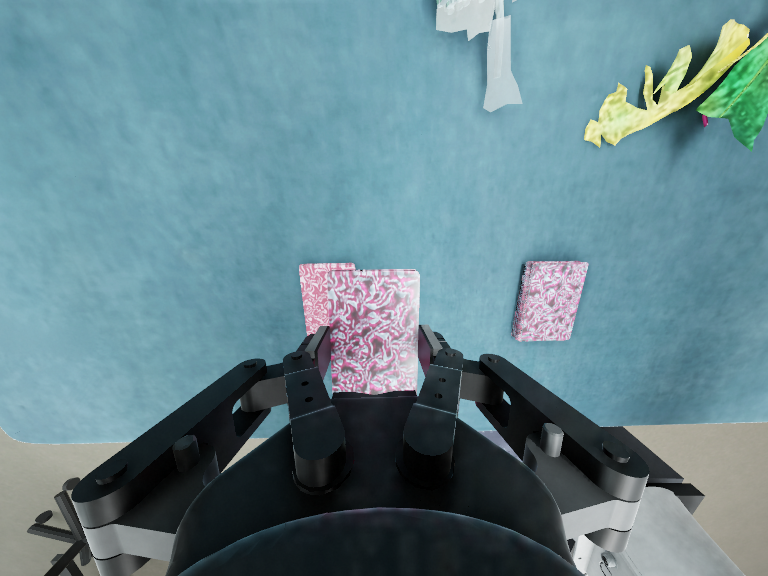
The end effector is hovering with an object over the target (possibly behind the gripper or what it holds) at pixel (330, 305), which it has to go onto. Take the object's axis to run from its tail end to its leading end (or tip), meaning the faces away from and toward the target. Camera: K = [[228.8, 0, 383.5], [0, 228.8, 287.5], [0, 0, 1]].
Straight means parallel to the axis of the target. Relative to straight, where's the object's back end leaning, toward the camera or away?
It's leaning toward the camera.
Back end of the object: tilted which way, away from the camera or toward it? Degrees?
Toward the camera, 7.2°
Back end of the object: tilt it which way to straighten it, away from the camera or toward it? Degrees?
Away from the camera, 7.2°
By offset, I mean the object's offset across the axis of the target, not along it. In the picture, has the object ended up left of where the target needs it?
No
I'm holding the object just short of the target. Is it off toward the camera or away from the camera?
It's off toward the camera.
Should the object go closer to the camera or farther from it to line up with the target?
Farther
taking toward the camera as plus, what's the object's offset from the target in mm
+30.0 mm
